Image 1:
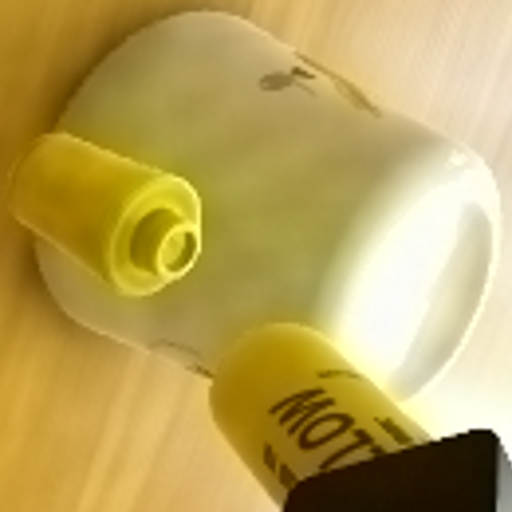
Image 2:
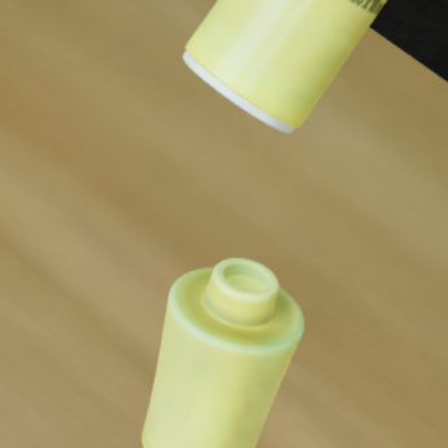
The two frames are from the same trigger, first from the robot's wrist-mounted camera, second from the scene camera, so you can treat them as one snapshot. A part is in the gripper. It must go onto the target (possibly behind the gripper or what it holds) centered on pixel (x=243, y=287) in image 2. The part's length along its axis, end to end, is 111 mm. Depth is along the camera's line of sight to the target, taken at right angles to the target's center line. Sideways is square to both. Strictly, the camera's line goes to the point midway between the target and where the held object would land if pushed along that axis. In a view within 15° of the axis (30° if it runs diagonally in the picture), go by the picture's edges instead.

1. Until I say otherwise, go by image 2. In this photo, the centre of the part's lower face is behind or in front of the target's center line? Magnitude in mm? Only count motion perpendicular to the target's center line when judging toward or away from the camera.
behind, 5.6 mm

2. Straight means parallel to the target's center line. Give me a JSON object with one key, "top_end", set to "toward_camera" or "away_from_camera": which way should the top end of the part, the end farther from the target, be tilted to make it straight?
{"top_end": "toward_camera"}

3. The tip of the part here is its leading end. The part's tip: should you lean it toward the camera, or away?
away

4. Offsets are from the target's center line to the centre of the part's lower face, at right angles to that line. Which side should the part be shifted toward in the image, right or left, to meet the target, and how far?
Right, 8.0 mm

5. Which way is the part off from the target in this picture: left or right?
left

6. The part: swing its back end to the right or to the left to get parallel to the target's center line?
left
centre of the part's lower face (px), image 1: (273, 385)
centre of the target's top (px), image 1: (170, 246)
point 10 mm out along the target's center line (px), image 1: (219, 273)
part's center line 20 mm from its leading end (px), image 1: (328, 445)
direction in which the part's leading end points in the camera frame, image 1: [-0.40, -0.22, 0.89]
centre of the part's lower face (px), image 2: (236, 95)
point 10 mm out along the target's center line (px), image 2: (261, 227)
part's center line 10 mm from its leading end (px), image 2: (280, 32)
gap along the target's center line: 24.9 mm
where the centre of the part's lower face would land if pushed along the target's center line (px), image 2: (192, 248)
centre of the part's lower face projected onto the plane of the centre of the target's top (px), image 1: (147, 310)

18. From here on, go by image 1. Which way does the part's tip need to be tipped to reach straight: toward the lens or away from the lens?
Toward the lens, by 30°.

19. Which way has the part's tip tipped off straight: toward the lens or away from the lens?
Away from the lens, by 30°.
